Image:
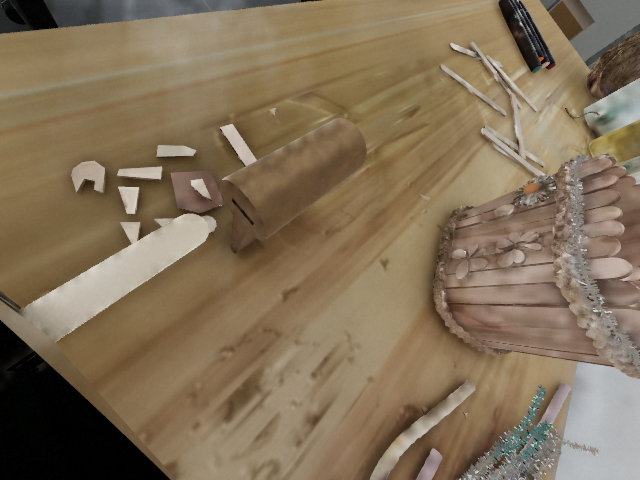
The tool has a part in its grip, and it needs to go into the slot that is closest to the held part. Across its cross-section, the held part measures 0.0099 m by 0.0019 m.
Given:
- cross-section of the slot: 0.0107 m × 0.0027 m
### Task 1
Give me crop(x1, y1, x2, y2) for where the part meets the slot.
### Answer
crop(70, 110, 300, 340)
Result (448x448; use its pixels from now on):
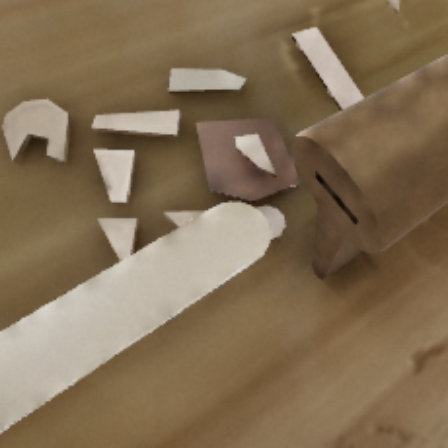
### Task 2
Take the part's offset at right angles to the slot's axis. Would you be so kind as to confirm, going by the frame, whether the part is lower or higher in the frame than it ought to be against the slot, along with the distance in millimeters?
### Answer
Higher, 3.6 mm
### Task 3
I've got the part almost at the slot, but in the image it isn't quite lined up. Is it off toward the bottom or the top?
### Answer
top
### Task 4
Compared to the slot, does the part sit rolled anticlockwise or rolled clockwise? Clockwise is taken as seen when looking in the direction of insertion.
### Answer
Clockwise
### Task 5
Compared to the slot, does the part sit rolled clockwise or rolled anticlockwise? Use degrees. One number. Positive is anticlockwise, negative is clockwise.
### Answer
-10
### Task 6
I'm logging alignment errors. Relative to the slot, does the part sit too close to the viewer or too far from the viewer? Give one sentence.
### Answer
It sits too far from the viewer.
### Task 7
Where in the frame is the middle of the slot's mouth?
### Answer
(336, 198)
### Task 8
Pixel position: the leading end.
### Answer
(263, 216)
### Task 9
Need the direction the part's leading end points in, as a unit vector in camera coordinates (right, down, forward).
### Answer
[0.66, -0.59, 0.46]
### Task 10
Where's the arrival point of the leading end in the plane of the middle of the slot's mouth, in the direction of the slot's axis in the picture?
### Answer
(320, 182)
